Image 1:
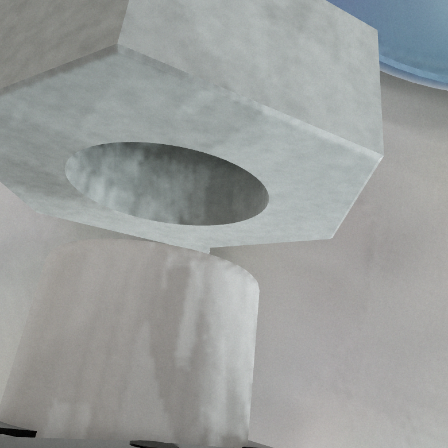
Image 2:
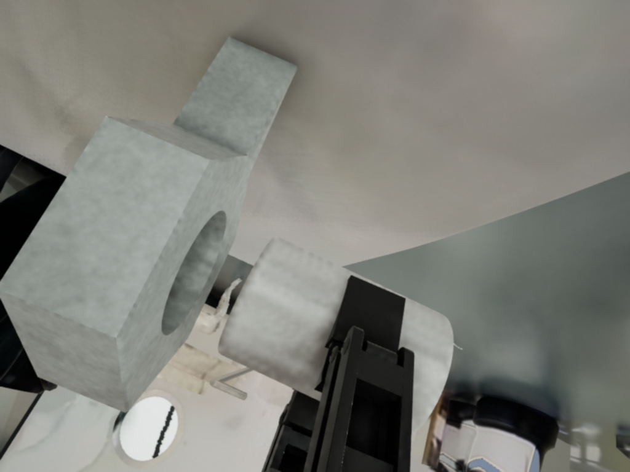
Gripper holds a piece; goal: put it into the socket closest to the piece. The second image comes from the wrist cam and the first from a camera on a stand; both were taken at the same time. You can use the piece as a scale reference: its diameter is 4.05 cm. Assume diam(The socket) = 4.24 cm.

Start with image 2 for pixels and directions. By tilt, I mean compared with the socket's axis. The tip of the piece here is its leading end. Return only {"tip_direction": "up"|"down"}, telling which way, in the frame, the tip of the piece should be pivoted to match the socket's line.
{"tip_direction": "down"}
